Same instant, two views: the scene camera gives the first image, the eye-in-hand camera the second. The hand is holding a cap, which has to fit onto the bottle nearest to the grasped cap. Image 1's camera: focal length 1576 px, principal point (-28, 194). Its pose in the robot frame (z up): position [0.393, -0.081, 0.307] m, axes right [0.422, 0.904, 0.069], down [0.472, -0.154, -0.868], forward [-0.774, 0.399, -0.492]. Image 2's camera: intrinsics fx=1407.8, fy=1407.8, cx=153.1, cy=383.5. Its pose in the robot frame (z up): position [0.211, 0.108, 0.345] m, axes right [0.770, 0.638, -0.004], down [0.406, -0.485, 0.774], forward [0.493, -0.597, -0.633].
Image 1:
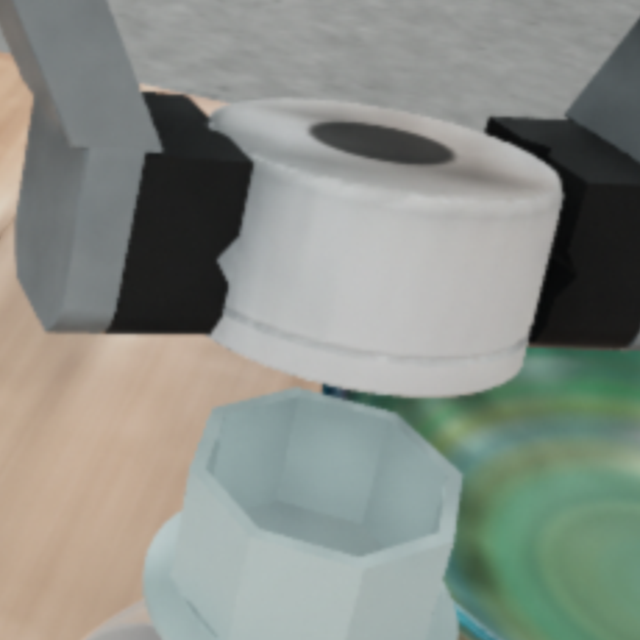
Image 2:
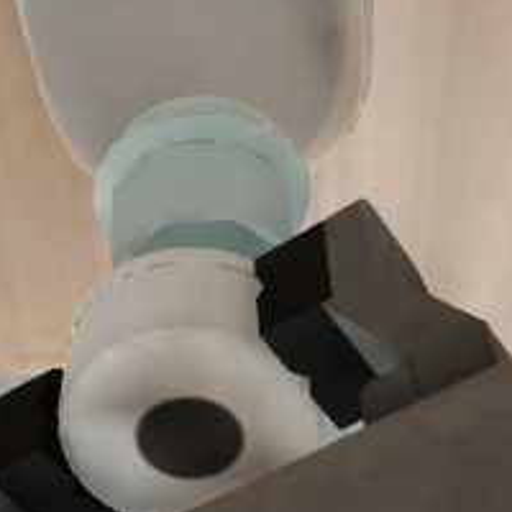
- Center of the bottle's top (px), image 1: (327, 471)
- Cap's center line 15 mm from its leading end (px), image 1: (375, 168)
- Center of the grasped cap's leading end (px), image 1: (343, 323)
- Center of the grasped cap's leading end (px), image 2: (193, 349)
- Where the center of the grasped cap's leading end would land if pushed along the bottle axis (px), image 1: (315, 450)

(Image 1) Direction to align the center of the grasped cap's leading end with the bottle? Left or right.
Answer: Right

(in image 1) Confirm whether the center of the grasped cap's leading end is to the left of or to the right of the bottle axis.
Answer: Left
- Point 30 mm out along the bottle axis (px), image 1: (390, 197)
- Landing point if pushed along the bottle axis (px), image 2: (191, 266)

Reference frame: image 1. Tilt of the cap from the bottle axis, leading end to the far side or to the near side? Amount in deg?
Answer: Near side, 12°

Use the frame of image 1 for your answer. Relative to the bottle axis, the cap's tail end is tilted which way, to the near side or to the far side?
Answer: Far side
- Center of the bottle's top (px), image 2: (204, 279)
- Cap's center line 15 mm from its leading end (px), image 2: (190, 425)
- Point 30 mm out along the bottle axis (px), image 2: (209, 458)

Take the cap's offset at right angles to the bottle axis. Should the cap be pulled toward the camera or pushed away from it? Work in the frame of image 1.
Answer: pulled

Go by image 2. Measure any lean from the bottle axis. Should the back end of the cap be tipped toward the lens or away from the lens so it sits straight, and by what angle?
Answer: Away from the lens, 12°

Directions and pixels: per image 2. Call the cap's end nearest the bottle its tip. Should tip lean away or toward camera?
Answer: toward

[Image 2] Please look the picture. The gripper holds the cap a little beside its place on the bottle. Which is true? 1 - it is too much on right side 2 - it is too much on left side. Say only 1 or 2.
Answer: 2

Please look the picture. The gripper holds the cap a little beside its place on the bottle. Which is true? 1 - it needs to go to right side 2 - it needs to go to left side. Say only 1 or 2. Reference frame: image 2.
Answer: 1
